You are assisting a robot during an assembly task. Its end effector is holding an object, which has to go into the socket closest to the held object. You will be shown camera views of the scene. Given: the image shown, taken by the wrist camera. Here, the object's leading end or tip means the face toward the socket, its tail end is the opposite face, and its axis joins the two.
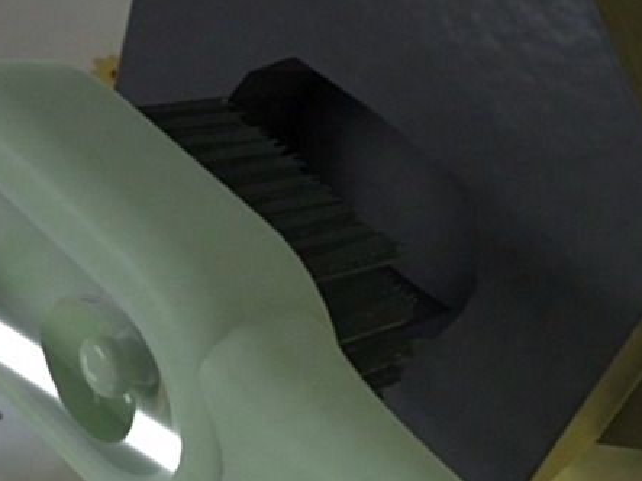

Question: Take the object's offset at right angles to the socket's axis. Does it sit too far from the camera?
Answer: No.
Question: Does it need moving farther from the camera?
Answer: Yes.
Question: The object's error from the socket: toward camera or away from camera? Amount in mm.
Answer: Toward camera, 6 mm.
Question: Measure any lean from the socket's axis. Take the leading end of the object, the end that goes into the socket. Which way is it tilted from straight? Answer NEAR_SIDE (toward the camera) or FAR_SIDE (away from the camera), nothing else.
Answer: NEAR_SIDE
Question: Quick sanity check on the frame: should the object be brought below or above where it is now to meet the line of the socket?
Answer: Above
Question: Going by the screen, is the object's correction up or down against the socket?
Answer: The correction is up on the screen.
